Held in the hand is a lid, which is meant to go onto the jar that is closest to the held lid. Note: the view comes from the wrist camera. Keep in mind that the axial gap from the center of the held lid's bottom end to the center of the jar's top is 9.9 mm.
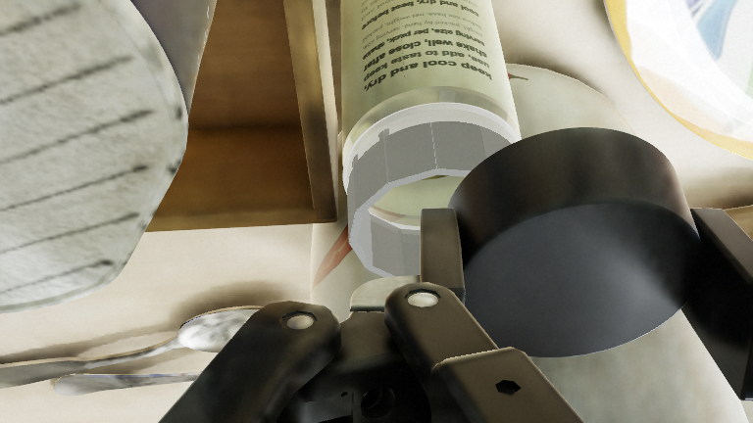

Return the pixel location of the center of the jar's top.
(442, 234)
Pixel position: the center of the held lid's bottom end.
(559, 216)
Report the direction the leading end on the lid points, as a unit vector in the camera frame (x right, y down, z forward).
[-0.02, -0.71, 0.70]
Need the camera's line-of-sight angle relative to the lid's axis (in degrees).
47
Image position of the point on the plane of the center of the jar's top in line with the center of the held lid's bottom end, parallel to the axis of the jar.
(550, 183)
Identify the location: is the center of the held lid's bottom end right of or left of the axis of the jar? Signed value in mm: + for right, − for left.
26.3
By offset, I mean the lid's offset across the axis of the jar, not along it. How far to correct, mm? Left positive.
26.3 mm
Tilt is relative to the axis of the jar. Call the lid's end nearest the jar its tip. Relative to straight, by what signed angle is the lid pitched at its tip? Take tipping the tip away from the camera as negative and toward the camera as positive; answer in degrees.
-3°
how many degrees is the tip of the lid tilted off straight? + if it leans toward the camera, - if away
-3°
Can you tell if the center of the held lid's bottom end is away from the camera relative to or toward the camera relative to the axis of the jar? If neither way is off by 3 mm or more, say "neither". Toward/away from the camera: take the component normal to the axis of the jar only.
Toward
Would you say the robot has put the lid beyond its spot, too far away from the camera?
No
